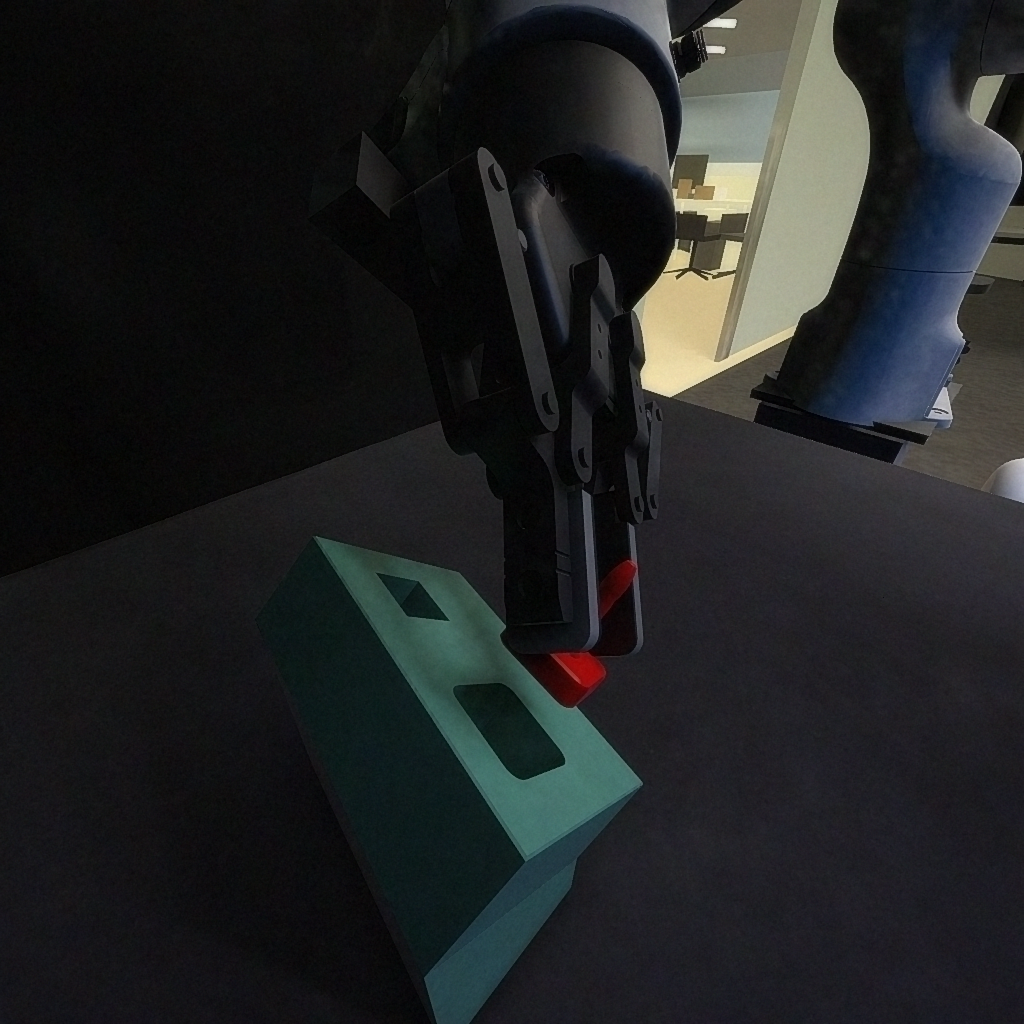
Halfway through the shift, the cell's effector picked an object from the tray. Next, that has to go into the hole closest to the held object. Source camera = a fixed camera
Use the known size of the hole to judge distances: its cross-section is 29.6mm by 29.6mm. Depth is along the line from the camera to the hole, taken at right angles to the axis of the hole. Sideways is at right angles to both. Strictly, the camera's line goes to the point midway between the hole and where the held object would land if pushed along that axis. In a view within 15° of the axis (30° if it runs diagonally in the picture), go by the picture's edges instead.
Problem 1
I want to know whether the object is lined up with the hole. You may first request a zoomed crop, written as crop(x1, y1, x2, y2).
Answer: crop(390, 470, 740, 820)
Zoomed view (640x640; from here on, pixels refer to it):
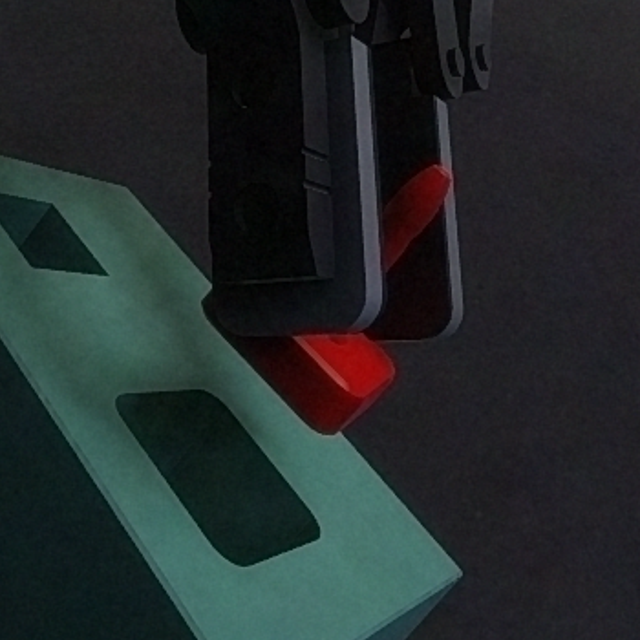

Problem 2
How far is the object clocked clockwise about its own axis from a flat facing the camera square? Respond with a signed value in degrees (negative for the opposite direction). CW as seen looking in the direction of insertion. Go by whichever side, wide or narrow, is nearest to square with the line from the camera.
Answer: 9

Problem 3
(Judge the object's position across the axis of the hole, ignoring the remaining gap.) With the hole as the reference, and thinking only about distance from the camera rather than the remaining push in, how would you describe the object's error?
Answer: Further from the camera than the target

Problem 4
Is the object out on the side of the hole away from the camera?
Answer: Yes

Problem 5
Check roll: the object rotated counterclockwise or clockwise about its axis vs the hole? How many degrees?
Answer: 11° counterclockwise

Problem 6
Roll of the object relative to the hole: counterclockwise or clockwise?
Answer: Counterclockwise

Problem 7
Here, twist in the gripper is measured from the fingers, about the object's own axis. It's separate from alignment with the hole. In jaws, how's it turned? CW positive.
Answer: -12°

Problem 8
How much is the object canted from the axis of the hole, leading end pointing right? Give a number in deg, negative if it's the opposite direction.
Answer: -1

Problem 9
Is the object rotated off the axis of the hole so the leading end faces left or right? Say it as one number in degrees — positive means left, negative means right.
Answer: 1
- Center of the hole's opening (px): [220, 466]
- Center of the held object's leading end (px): [284, 358]
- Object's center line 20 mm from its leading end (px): [370, 257]
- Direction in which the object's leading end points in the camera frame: [-0.61, 0.78, 0.16]
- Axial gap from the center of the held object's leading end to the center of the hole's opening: 18 mm
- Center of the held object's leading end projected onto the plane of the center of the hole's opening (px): [209, 450]
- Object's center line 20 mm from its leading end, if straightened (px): [369, 255]
